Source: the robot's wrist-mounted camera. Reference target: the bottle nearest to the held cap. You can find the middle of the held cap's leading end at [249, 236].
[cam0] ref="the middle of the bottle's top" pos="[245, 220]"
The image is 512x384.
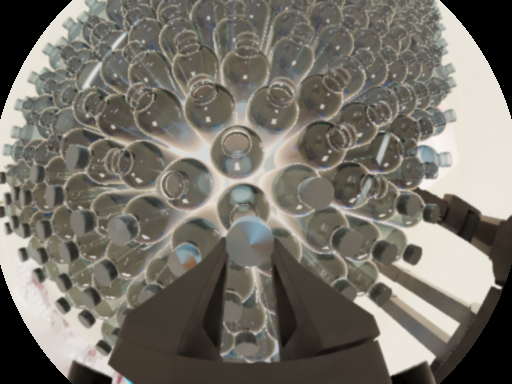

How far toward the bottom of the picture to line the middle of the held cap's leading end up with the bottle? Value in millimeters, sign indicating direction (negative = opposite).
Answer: -3.4
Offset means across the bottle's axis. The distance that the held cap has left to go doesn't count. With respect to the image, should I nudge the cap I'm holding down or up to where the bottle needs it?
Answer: up
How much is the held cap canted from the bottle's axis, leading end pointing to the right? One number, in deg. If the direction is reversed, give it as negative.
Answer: 3
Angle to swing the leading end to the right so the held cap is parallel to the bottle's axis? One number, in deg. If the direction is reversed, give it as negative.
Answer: -3
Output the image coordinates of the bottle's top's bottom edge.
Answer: [245, 235]
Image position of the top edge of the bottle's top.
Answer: [245, 205]
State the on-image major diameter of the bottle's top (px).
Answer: 30 px
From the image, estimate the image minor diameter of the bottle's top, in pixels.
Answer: 29 px
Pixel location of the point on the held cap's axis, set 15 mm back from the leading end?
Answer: [249, 243]
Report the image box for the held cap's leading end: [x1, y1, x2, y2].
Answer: [228, 215, 271, 256]
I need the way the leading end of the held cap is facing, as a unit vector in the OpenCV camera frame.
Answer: [-0.03, -0.04, 1.00]
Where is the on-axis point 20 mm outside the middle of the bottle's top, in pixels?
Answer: [245, 226]
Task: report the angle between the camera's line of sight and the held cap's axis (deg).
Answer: 16°
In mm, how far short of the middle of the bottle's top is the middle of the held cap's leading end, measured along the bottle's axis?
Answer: Can't tell exactly when looking along the axis: about 23 to 39 mm. A look from the side would settle it.
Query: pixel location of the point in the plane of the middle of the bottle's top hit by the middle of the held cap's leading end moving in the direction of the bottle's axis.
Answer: [247, 224]
